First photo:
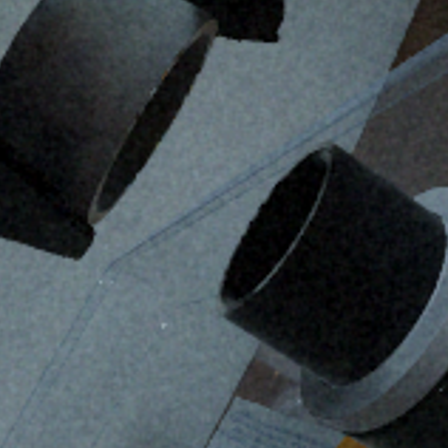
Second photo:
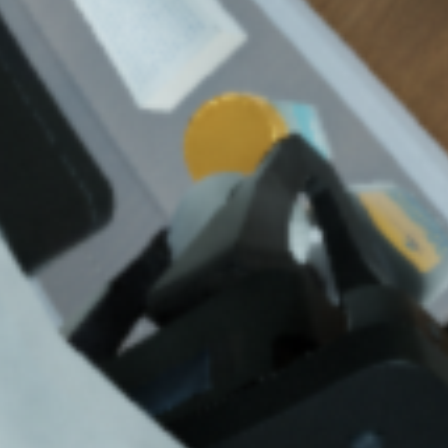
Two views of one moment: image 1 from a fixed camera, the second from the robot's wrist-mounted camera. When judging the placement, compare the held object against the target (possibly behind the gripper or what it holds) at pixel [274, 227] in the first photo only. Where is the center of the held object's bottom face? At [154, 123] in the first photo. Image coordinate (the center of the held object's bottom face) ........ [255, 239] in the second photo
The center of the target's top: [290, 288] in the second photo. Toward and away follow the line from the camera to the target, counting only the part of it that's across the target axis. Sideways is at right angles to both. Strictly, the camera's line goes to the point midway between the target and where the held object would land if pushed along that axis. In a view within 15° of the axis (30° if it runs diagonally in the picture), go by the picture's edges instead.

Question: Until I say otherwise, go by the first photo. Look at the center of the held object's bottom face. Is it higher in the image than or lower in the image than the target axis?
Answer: higher
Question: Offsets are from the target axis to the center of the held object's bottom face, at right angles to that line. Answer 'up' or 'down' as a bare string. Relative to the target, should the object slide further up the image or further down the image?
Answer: down
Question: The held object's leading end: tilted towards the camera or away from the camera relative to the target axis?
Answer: towards
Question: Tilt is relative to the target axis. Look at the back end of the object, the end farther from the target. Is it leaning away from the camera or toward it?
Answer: Away
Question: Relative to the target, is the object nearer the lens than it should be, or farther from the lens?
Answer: Farther
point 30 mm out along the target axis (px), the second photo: [237, 308]
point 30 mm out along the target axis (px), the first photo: [31, 74]
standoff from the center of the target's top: 16 mm
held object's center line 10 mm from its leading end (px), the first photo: [86, 82]
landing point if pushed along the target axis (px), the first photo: [260, 191]
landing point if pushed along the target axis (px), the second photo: [281, 233]
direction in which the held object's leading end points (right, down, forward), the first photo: [0.84, 0.54, -0.10]
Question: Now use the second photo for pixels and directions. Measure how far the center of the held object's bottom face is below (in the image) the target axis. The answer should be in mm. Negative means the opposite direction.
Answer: -15
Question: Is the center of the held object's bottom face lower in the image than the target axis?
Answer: no
